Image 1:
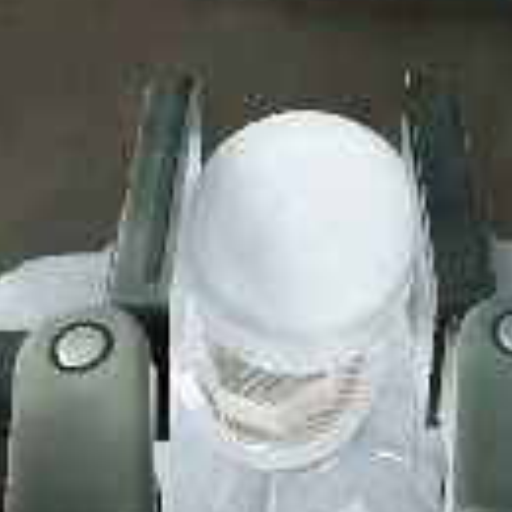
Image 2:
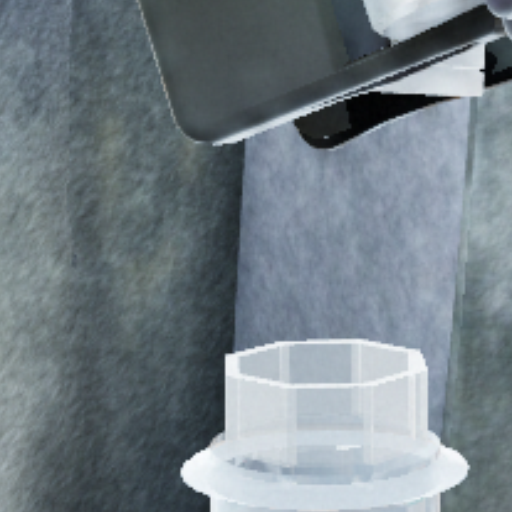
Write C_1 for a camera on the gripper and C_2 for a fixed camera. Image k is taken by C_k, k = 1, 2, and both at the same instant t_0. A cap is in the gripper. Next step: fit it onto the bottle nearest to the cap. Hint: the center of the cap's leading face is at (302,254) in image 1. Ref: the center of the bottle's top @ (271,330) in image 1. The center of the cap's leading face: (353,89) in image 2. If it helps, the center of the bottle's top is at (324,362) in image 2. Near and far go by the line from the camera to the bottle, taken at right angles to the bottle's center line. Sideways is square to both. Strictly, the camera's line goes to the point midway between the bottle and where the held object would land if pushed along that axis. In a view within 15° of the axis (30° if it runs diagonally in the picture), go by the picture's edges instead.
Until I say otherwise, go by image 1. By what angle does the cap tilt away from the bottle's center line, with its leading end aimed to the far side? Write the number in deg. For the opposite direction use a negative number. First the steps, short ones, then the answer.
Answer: Leading end at (302,254)
10 mm back along its center line: (304,223)
If it were straight, that would be at (293,223)
The difference has a component of 4.4 px to the near side
At about 7.97 px/mm, that's 4.4 / 7.97 = 0.6 mm
Its upper end leans asin(0.6 / 10) = 3° that way, so its leading end points to the far side
Answer: 3

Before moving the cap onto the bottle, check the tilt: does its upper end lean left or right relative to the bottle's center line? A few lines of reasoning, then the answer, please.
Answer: Leading end at (302,254)
10 mm back along its center line: (304,223)
If it were straight, that would be at (293,223)
The difference has a component of 10.5 px right
At about 8.58 px/mm, that's 10.5 / 8.58 = 1.2 mm
Its upper end leans asin(1.2 / 10) = 7° that way, so its leading end points left
Answer: Right

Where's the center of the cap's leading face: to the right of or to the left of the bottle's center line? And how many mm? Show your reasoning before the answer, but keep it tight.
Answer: Leading end at (302,254), bottle at (271,330)
Gap along the axis ≈ 29.3 mm
Pushed straight on, it lands at (323,330)
Its miss has a component of 49.8 px right
Scale that way ≈ 7.14 px/mm
Offset = 49.8 / 7.14 = 7.0 mm
Answer: Right, 7.0 mm
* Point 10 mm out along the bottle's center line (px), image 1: (262,307)
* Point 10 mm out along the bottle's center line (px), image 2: (324,272)
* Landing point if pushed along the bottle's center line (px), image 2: (353,348)
